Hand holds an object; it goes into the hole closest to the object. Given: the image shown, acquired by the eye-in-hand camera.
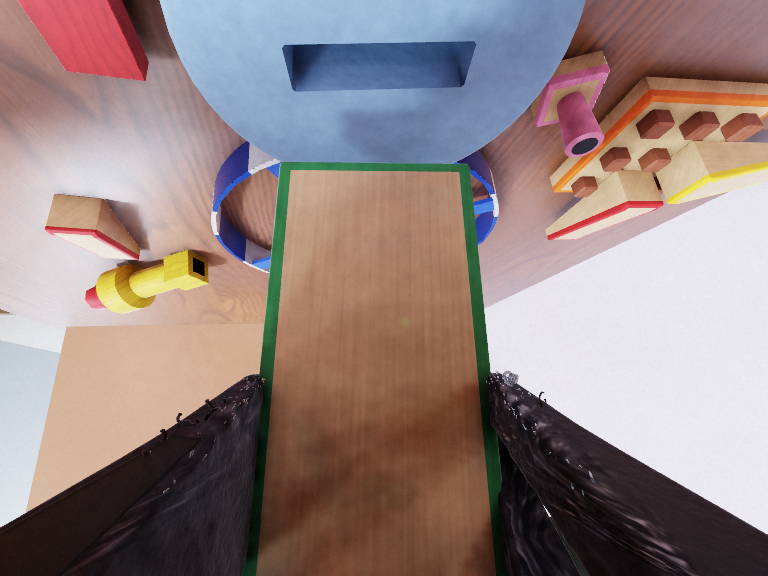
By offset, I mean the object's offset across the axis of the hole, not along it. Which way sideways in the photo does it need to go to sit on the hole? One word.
right

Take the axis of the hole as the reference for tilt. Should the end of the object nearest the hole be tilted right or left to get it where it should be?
left

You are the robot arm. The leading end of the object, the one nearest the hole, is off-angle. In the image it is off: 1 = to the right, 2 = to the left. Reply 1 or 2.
1

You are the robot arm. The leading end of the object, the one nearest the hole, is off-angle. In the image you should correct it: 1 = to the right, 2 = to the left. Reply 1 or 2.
2

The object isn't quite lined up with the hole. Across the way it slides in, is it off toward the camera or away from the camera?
away

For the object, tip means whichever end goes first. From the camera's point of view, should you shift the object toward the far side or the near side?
The near side

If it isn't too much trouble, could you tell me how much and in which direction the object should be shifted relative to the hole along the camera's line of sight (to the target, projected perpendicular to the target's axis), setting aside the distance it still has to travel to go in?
11.4 mm toward the camera
